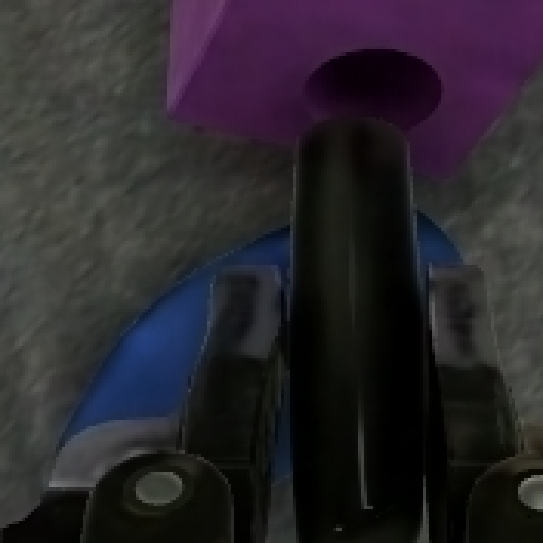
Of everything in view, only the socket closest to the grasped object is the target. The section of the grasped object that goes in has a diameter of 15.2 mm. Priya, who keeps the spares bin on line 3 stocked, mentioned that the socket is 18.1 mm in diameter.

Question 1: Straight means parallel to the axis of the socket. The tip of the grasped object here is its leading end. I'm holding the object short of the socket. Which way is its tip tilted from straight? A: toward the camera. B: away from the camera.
A
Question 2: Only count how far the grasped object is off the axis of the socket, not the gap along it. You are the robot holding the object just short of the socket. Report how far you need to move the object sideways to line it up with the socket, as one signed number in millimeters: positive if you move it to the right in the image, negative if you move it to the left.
+2.9 mm
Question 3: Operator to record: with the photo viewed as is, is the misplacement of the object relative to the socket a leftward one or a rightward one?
Leftward
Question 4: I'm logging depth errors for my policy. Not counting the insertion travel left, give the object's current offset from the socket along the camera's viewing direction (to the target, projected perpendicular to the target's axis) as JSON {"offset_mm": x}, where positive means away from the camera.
{"offset_mm": 2.2}
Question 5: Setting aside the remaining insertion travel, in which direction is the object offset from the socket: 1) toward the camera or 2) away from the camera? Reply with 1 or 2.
2
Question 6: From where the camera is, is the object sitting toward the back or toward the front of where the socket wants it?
back
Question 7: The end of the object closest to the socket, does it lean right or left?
It leans right.
